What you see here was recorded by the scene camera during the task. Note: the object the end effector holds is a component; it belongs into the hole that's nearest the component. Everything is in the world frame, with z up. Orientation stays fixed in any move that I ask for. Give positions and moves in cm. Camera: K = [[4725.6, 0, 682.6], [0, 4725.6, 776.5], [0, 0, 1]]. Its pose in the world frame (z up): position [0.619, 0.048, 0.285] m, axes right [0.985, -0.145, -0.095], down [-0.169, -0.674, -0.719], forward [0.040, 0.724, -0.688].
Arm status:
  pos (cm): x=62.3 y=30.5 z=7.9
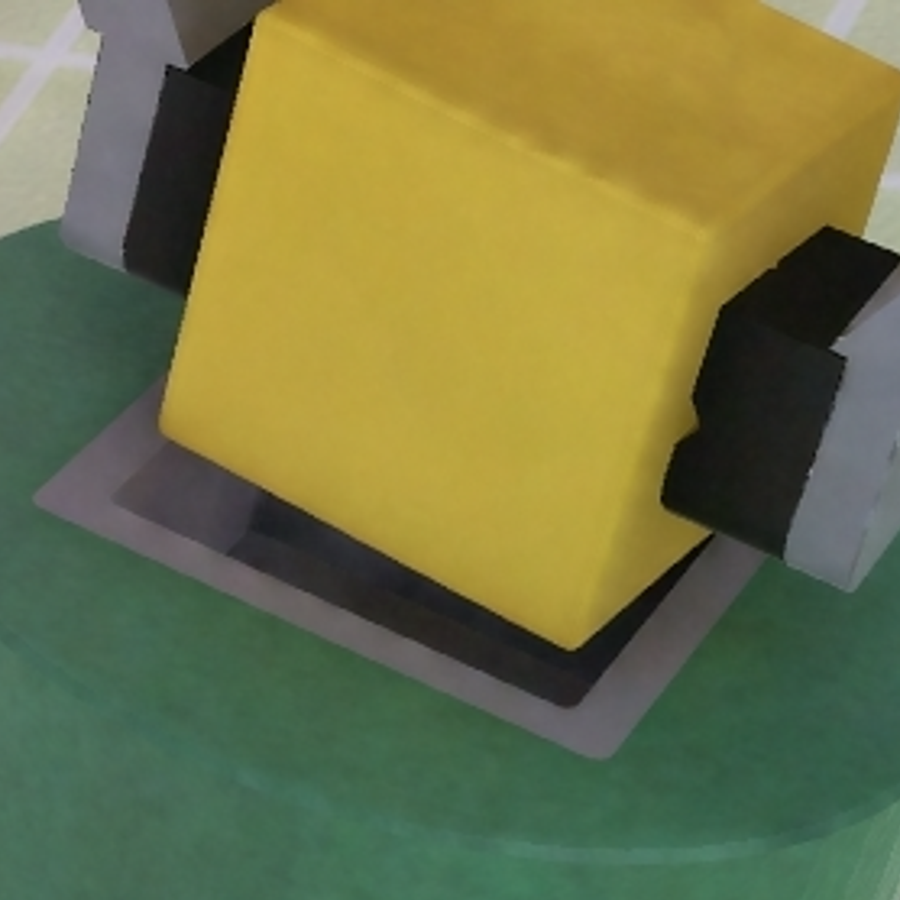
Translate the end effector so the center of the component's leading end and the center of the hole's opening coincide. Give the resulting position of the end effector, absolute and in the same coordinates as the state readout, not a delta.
x=62.0 y=30.0 z=8.0
